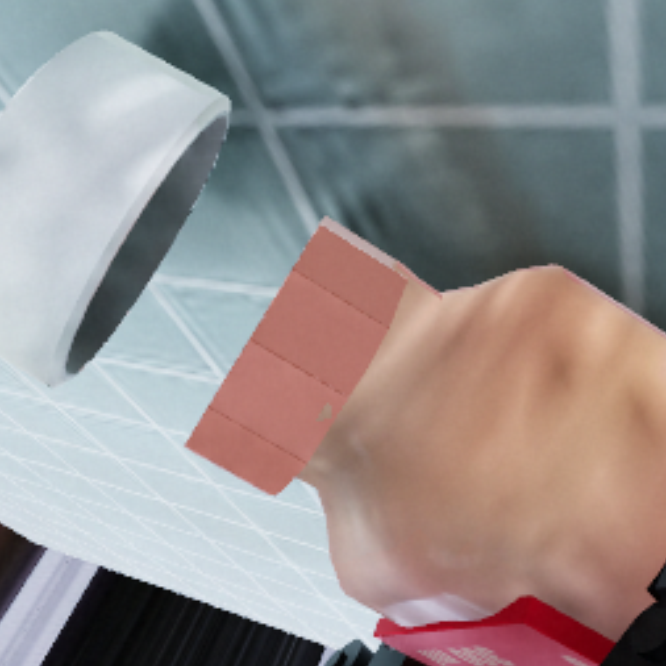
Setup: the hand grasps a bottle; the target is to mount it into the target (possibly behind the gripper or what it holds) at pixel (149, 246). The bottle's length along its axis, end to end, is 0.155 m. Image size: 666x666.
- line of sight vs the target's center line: 82°
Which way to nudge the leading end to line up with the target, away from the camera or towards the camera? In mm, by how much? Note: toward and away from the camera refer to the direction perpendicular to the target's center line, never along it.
Can't tell exactly from this view: probably between 9 mm towards and 1 mm away. I'd look again from closer, or from another side.
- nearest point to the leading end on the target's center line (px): [264, 313]
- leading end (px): [253, 330]
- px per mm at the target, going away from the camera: 1.2
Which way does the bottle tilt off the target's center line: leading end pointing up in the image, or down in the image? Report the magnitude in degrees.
up, 1°
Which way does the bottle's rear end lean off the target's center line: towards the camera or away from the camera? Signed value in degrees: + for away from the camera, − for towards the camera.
-1
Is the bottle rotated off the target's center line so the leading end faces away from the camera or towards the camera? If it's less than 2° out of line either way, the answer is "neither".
neither
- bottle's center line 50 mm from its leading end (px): [554, 508]
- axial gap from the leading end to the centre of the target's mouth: 17 mm
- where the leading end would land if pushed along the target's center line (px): [141, 265]
